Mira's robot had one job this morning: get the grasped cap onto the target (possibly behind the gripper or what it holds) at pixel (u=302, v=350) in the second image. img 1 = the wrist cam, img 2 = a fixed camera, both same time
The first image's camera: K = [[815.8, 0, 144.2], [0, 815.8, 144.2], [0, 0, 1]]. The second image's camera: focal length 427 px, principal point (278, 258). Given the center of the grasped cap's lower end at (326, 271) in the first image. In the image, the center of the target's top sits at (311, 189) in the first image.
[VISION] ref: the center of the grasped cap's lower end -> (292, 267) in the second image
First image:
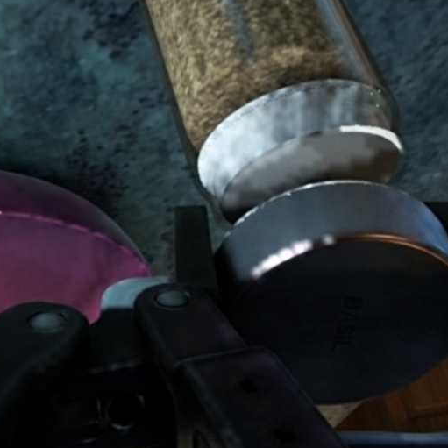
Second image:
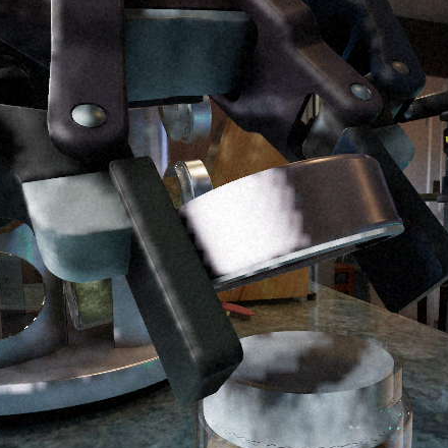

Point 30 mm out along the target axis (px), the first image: (365, 329)
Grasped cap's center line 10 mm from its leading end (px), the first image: (338, 312)
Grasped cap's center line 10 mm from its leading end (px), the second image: (277, 219)
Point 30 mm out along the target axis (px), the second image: (302, 203)
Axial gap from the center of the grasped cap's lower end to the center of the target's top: 17.5 mm
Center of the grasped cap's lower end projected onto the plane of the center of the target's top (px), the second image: (293, 354)
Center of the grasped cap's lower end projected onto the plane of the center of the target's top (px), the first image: (297, 194)
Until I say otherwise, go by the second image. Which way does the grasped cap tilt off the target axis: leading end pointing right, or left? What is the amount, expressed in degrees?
Right, 17 degrees
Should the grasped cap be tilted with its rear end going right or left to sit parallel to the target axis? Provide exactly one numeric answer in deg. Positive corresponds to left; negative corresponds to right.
-17
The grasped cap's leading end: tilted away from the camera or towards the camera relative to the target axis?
Towards
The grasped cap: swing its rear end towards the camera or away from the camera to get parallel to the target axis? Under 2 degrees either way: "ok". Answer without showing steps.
Towards
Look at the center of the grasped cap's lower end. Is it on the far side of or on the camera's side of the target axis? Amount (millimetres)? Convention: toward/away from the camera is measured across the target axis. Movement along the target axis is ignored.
Camera's side, 2.1 mm
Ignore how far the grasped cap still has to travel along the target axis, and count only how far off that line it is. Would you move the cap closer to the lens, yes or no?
No
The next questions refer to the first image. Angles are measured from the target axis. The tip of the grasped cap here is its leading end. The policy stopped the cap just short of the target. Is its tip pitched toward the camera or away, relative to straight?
Its tip is pitched away from the camera.
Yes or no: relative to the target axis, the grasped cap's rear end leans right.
No
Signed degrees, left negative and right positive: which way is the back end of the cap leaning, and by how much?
-3°
